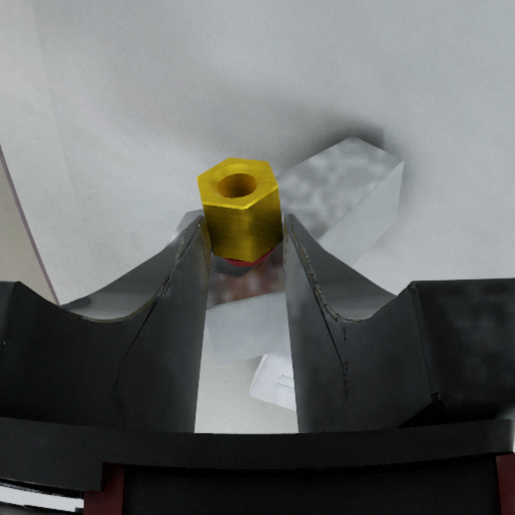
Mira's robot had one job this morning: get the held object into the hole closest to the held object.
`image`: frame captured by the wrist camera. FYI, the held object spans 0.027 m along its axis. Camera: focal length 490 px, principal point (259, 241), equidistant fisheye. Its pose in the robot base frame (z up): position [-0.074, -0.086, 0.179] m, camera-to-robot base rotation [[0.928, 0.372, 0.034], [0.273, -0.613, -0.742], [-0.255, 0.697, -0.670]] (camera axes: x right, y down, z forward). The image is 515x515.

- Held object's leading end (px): (247, 246)
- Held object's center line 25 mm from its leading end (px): (237, 185)
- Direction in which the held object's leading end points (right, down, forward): [0.10, 0.70, 0.71]
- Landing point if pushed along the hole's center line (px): (247, 252)
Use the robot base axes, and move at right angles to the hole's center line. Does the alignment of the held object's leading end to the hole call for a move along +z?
No
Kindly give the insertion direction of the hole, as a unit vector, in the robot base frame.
[0.36, -0.93, 0.00]
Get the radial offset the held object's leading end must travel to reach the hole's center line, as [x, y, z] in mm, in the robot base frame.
[-5.3, -2.1, -1.2]
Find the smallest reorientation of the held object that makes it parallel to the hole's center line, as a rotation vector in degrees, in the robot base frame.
[0, 0, -1]
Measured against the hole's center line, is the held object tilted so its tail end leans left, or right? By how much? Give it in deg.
Left, 1 degree
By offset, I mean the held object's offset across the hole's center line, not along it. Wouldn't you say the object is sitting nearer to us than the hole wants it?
Yes
